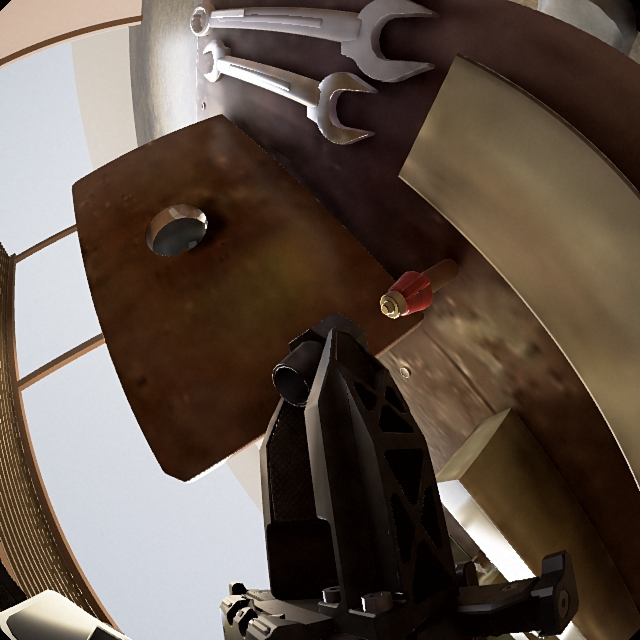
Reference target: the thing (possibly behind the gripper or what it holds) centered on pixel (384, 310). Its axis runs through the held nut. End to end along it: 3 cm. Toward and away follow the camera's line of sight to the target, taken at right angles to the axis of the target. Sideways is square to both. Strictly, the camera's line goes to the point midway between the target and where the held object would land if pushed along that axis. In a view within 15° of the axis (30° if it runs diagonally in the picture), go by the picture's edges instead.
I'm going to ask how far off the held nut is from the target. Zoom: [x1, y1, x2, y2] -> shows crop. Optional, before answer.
[250, 270, 430, 450]
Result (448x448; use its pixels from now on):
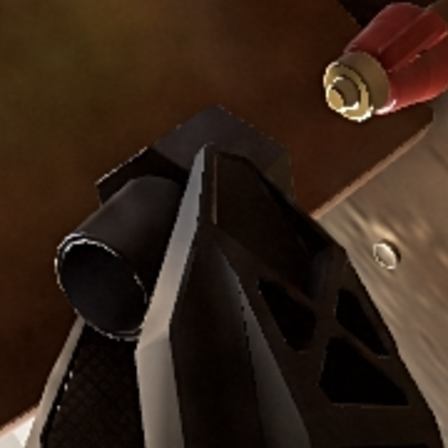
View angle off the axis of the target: 51°
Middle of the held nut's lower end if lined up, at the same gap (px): (221, 170)
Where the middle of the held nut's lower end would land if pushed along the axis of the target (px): (341, 110)

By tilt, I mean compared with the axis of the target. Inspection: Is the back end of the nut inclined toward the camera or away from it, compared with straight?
The back end is inclined 21° toward the camera.

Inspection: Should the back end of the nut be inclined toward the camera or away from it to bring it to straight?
The back end should be inclined 21° away from the camera.
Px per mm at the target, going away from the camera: 3.9
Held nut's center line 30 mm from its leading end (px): (101, 289)
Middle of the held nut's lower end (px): (227, 182)
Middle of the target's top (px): (335, 99)
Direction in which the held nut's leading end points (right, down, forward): [0.55, -0.37, 0.75]
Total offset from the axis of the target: 0.0020 m
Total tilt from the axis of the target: 21°
